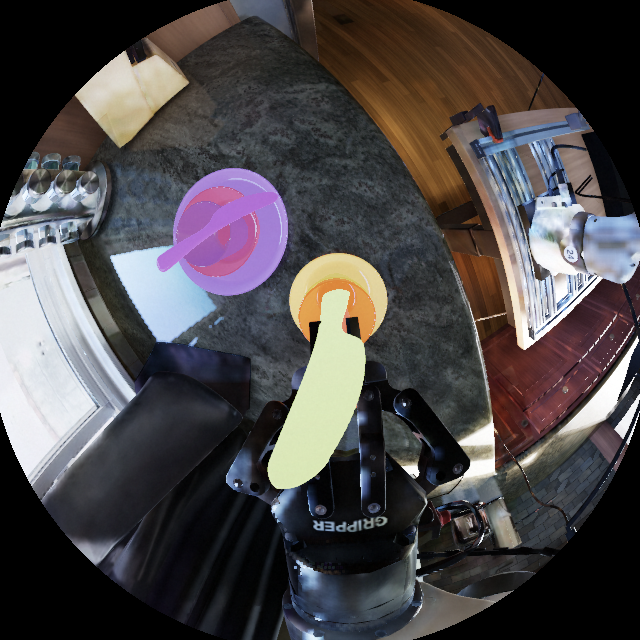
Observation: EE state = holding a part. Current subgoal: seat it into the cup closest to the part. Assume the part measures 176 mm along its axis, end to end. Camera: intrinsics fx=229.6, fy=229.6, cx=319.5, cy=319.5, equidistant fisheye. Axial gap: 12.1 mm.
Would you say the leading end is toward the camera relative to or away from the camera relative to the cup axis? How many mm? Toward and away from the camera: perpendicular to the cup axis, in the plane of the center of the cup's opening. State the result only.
30.4 mm toward
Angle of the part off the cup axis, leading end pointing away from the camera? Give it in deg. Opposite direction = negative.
0
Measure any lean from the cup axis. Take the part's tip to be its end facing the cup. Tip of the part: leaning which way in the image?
Right
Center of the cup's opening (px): [337, 318]
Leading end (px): [337, 291]
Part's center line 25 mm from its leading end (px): [335, 298]
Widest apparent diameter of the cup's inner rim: 74 px
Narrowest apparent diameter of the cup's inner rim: 69 px
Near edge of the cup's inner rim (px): [334, 282]
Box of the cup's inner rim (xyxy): [300, 282, 373, 351]
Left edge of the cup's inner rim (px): [300, 321]
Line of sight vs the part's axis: 13 degrees
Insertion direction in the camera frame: [0.05, -0.35, 0.94]
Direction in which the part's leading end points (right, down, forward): [0.11, -0.34, 0.93]
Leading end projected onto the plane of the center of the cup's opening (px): [336, 288]
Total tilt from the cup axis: 4 degrees
